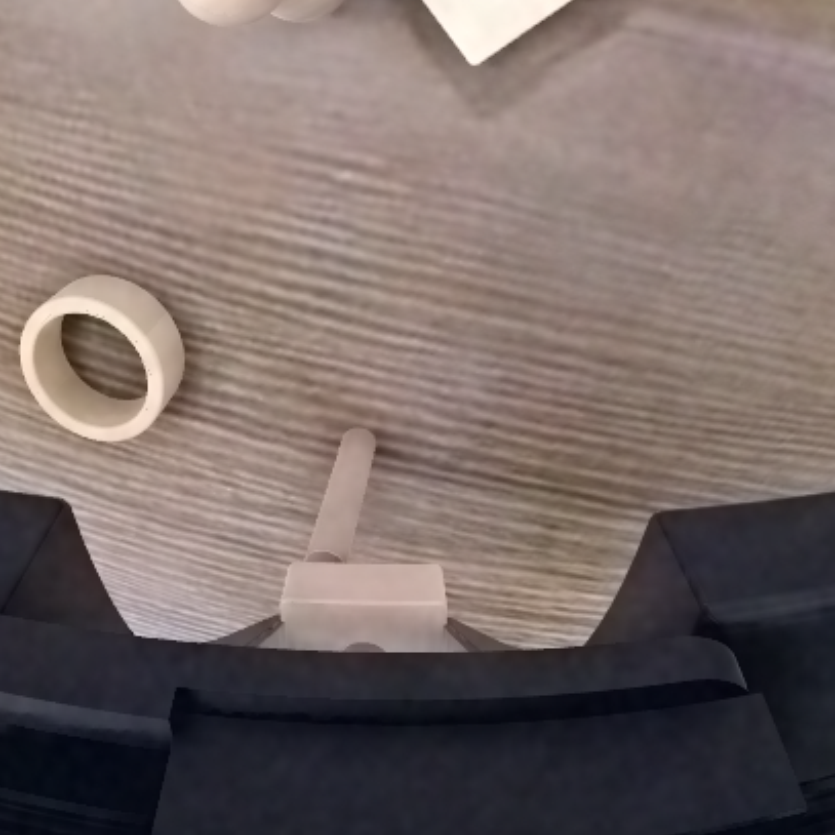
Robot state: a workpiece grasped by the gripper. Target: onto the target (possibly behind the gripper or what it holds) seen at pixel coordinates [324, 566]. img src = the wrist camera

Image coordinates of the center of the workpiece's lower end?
[364, 623]

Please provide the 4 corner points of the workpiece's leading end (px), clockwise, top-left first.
[288, 560], [442, 563], [436, 678], [292, 675]

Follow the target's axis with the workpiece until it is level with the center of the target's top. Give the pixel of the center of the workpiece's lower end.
[369, 600]

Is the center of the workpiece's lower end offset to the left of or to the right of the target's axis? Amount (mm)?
10.6 mm right

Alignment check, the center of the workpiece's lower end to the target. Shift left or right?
Left

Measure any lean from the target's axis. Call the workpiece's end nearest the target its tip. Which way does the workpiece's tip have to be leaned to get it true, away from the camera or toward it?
Toward

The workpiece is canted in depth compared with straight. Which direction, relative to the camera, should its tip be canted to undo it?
Toward the camera

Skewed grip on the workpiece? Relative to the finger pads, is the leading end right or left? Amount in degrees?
0°

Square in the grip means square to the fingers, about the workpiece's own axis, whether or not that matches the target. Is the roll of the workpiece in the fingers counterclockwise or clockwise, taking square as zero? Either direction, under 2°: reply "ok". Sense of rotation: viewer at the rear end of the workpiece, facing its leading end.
ok

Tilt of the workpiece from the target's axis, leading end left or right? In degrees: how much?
4° left

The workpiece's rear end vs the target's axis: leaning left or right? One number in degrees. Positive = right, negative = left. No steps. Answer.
4

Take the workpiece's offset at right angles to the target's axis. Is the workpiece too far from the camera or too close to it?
Too far from the camera, by 6.7 mm.

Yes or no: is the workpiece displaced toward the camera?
No

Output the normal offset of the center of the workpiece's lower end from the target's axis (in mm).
12.6
